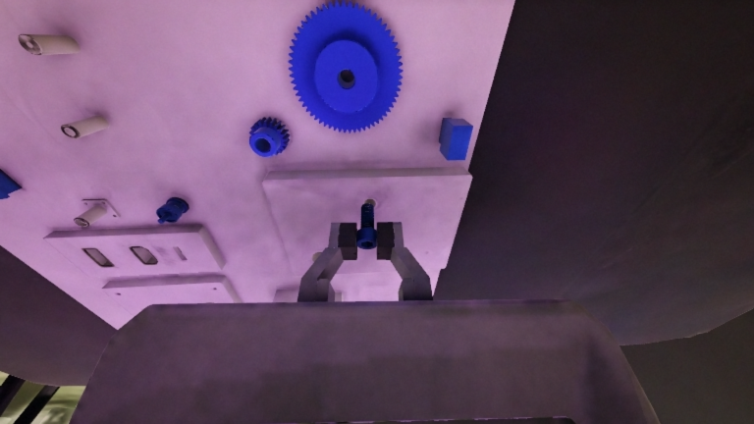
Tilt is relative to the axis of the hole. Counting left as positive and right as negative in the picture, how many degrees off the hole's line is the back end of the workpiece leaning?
4°
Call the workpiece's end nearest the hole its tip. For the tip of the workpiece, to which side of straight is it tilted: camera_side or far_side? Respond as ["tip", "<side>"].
["tip", "camera_side"]
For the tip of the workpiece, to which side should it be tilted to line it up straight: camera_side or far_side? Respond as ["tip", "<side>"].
["tip", "far_side"]
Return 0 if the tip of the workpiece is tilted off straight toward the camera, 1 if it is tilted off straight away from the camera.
0
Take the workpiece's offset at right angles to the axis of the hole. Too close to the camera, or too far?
Too close.
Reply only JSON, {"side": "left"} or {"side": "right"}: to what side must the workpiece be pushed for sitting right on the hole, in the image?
{"side": "right"}
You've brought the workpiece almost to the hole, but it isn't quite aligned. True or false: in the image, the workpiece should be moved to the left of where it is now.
False
